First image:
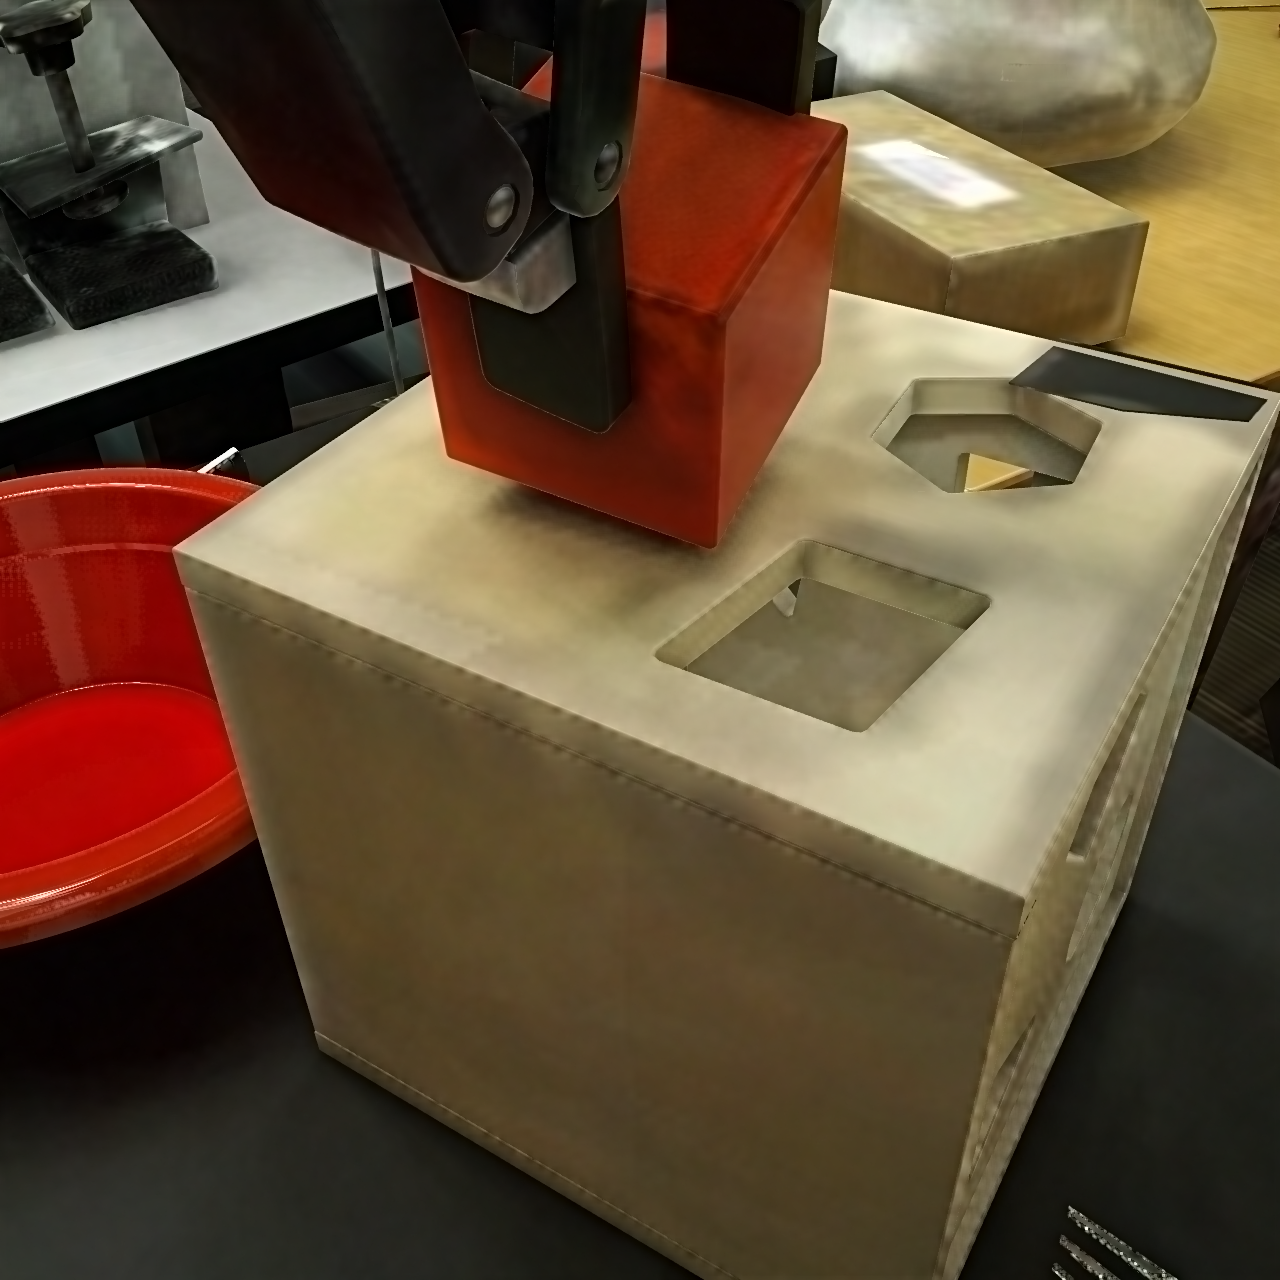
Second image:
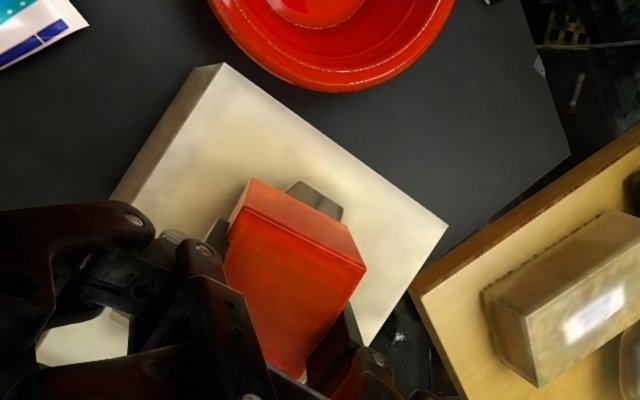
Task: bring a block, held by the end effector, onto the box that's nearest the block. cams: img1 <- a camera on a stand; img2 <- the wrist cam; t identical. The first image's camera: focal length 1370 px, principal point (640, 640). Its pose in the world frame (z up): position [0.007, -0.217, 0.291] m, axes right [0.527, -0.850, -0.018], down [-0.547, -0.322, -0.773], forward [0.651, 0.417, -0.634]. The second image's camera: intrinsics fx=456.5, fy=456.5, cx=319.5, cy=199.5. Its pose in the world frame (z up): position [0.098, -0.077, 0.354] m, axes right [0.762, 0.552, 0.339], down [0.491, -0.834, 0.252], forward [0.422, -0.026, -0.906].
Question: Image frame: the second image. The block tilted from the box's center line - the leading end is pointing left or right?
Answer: Right
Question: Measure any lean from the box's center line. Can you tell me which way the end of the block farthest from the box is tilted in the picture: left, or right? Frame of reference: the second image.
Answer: Left
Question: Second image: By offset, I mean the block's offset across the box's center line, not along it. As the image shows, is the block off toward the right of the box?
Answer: Yes
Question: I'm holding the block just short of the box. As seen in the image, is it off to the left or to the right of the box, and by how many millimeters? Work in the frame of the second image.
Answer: To the right, 1 mm
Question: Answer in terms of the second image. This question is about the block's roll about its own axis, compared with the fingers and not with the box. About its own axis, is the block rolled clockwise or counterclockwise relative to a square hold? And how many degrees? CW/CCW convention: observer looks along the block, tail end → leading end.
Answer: Counterclockwise, 7°
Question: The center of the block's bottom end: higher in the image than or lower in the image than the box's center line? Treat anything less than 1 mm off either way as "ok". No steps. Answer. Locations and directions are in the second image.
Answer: Higher
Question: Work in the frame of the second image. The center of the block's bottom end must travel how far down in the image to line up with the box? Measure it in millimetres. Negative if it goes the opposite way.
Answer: 21
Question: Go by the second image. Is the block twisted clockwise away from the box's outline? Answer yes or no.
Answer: No
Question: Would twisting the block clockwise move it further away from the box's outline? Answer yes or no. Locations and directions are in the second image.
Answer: No
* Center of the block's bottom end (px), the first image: (637, 410)
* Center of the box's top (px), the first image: (764, 464)
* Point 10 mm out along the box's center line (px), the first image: (766, 412)
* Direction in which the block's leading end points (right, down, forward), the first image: [0.02, 0.58, 0.81]
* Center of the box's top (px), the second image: (267, 284)
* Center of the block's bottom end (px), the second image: (274, 249)
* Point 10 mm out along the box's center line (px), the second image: (273, 294)
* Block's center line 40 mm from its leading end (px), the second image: (272, 290)
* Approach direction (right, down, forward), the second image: [-0.34, -0.25, 0.91]
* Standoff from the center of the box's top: 11 mm
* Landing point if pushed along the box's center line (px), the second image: (268, 240)
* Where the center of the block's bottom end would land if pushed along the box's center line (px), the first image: (639, 468)
